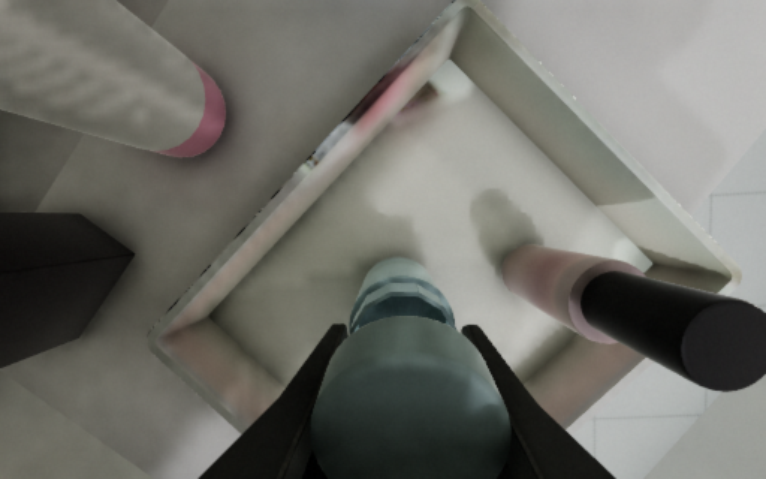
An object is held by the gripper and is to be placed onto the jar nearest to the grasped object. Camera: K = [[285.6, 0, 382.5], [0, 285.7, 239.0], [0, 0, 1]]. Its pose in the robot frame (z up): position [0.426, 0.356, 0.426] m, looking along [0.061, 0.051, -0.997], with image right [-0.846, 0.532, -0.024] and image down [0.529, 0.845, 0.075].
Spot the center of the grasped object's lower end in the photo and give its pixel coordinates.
(406, 386)
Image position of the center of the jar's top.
(403, 345)
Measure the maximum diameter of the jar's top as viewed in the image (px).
110 px
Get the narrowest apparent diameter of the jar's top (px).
105 px
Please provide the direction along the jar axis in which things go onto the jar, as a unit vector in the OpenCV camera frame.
[0.02, -0.08, 1.00]
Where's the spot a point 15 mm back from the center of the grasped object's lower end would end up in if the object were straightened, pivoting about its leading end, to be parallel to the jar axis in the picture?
(410, 429)
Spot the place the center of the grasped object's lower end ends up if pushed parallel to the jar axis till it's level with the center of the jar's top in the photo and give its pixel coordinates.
(403, 351)
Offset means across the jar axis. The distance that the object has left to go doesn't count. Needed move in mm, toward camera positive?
2.2 mm
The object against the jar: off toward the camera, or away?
away
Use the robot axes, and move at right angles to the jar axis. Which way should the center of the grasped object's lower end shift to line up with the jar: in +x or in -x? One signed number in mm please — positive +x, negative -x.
-1.3
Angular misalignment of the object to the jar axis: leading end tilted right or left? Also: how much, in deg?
Right, 2°
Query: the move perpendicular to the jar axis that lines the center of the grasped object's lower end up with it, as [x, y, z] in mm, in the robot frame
[-1.3, -1.8, 0.0]
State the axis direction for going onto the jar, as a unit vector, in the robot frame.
[0.00, 0.00, -1.00]
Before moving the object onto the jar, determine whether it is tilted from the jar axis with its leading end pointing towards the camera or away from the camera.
Towards
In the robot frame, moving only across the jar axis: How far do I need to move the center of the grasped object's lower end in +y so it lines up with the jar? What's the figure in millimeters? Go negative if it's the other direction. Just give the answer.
-1.8
